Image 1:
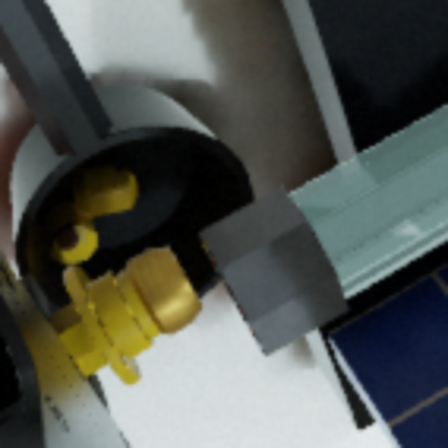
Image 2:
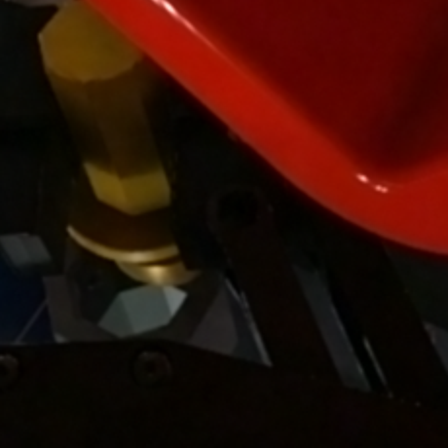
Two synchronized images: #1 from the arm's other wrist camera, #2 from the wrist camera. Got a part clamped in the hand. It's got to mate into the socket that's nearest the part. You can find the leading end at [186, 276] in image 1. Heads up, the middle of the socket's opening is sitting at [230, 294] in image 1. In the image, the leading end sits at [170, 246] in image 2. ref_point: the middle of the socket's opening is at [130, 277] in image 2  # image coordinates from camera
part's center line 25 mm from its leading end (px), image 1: [84, 336]
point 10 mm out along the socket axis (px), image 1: [189, 317]
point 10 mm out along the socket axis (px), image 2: [118, 245]
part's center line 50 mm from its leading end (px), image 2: [101, 44]
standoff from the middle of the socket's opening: 6.4 mm
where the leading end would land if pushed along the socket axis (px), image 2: [176, 266]
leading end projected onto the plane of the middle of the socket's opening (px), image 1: [213, 262]

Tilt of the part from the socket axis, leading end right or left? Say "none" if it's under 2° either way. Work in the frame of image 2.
none

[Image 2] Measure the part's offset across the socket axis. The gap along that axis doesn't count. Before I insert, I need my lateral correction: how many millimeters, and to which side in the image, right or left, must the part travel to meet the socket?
7.8 mm, left

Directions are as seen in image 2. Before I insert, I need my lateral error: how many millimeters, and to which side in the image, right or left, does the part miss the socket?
7.8 mm, right

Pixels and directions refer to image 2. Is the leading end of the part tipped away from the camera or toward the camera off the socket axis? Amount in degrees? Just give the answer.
away, 0.7°

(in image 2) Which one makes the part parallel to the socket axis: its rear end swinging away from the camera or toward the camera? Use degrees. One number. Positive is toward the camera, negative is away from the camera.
-0.7
